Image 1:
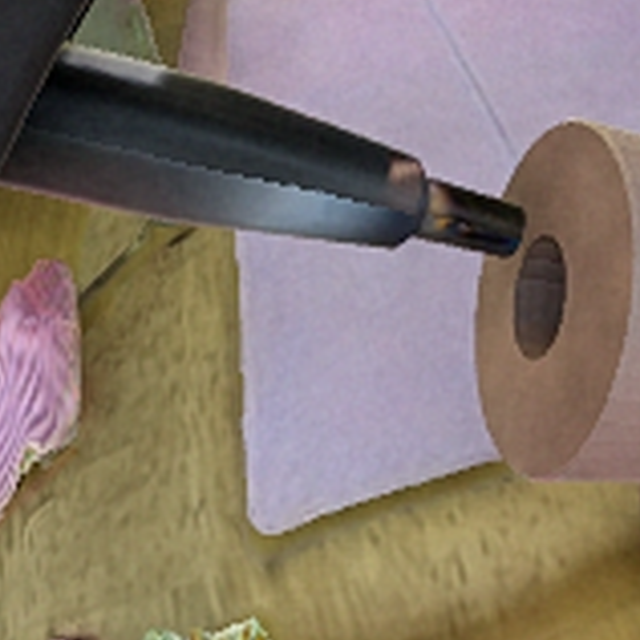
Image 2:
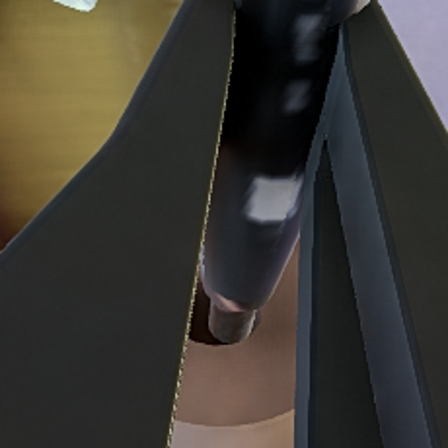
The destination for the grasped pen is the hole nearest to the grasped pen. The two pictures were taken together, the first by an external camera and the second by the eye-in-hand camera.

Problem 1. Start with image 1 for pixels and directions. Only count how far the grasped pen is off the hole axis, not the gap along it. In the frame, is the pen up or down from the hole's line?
It's up from the line in the frame.

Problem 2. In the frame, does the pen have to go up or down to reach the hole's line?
It has to go down in the frame.

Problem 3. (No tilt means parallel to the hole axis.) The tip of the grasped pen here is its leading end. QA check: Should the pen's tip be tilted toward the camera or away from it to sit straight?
The tip should be tilted 5.4° toward the camera.

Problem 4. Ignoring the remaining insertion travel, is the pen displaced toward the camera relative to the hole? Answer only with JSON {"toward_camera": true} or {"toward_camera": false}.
{"toward_camera": true}

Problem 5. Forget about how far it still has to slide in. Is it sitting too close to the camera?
Yes
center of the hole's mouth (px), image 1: (537, 297)
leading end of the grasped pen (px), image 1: (511, 231)
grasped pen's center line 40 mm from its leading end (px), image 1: (96, 122)
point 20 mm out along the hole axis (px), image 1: (347, 273)
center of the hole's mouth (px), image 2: (213, 305)
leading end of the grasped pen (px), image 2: (230, 324)
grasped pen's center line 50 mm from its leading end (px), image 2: (274, 95)
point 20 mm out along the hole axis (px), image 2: (226, 210)
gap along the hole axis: 4.9 mm
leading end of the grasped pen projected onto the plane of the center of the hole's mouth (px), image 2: (226, 345)
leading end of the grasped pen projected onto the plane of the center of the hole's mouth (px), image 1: (556, 239)

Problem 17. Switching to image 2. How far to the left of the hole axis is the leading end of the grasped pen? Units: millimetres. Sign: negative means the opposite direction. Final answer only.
-2.6
